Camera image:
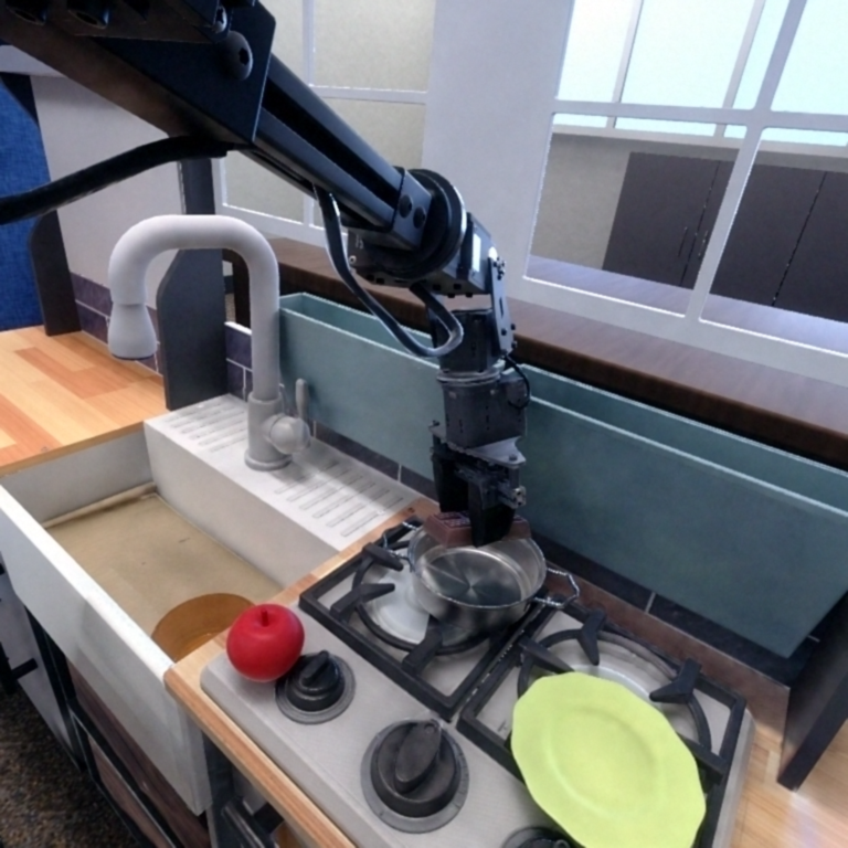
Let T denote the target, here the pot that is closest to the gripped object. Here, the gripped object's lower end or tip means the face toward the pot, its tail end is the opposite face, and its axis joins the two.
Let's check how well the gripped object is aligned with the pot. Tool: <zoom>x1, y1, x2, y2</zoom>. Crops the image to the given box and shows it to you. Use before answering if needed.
<zoom>330, 440, 620, 730</zoom>
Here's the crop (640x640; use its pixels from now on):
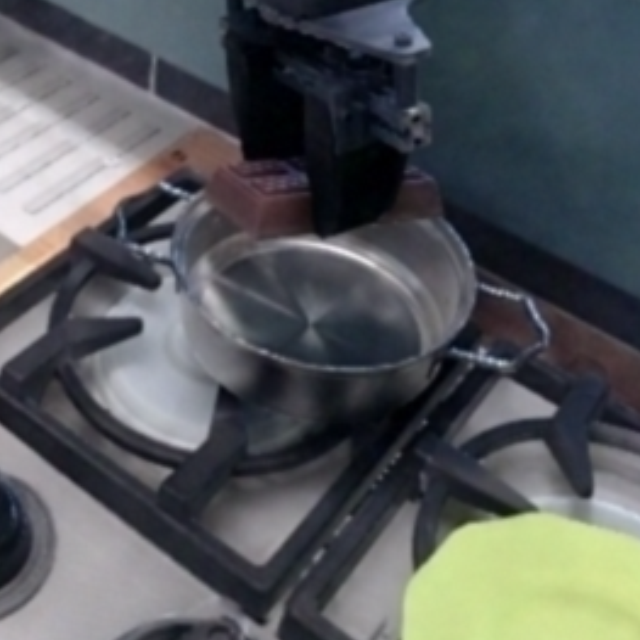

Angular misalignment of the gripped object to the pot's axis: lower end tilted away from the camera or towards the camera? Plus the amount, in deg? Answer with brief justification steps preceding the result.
Lower end at (323, 206)
10 mm back along its center line: (327, 176)
If it were straight, that would be at (328, 180)
The difference has a component of 5.6 px away from the camera
At about 2.0 px/mm, that's 5.6 / 2.0 = 2.8 mm
Its tail end leans asin(2.8 / 10) = 16° that way, so its lower end points towards the camera
=> 16° towards

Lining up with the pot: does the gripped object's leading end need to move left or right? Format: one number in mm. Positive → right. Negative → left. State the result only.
2.4

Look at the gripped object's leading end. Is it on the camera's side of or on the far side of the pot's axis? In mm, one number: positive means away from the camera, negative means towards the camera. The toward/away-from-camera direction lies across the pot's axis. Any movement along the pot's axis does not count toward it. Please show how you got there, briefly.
Lower end at (323, 206), pot at (322, 255)
Gap along the axis ≈ 26.9 mm
Pushed straight in, it lands at (311, 274)
Its miss has a component of 20.9 px towards the camera
Scale that way ≈ 2.09 px/mm
Offset = 20.9 / 2.09 = 10.0 mm
=> -10.0

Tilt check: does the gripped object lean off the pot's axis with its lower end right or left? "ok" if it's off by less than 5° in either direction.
ok

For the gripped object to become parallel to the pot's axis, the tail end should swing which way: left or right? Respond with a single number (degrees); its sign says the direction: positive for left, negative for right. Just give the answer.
-3
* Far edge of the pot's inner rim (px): (338, 167)
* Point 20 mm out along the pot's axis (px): (331, 206)
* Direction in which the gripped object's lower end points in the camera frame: [-0.10, 0.98, 0.19]
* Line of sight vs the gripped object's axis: 68°
